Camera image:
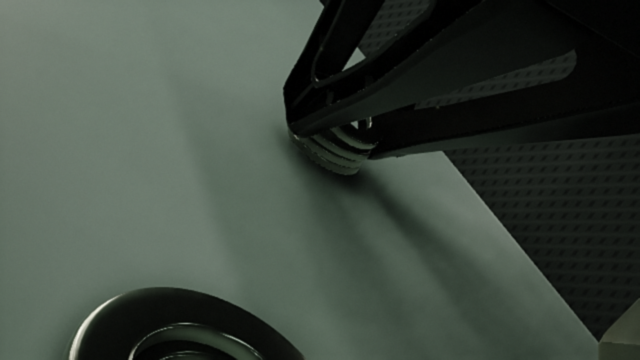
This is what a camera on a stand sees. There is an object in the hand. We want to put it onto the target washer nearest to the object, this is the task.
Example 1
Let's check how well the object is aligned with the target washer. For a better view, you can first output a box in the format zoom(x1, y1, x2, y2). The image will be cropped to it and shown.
zoom(280, 50, 430, 200)
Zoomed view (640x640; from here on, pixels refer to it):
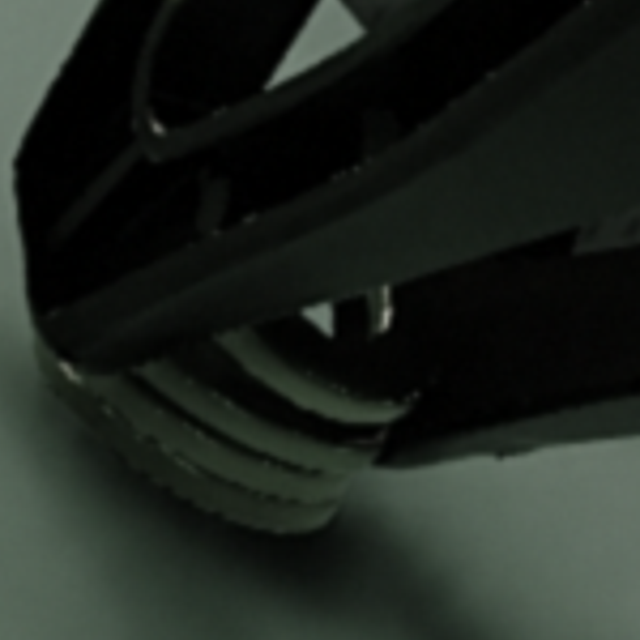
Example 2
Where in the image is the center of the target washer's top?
(243, 335)
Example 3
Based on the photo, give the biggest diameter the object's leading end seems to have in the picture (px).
358 px
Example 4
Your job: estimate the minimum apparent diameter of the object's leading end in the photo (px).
194 px
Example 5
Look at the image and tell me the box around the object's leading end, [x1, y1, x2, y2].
[148, 128, 427, 425]
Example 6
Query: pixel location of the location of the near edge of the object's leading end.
(226, 353)
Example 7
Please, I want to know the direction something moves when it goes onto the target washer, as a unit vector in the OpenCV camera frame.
[-0.51, 0.77, 0.39]
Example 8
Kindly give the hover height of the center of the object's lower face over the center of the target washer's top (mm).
4.7 mm
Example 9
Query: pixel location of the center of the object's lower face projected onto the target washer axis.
(287, 268)
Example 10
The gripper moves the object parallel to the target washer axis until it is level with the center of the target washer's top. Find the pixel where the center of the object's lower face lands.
(247, 342)
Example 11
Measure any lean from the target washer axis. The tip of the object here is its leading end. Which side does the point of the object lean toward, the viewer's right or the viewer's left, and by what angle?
The viewer's left, 12°
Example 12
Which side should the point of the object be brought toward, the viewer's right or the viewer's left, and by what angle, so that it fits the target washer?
The viewer's right, 12°
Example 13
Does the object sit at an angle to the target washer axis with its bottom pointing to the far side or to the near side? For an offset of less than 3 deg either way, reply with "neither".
Far side
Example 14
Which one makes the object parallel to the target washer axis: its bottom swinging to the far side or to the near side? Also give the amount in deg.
Near side, 16 deg
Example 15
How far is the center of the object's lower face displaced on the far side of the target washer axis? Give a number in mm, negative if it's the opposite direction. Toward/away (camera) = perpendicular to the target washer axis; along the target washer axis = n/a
-0.5
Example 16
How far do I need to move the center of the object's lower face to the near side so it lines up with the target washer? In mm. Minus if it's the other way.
-0.5
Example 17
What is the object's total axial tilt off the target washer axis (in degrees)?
20 deg
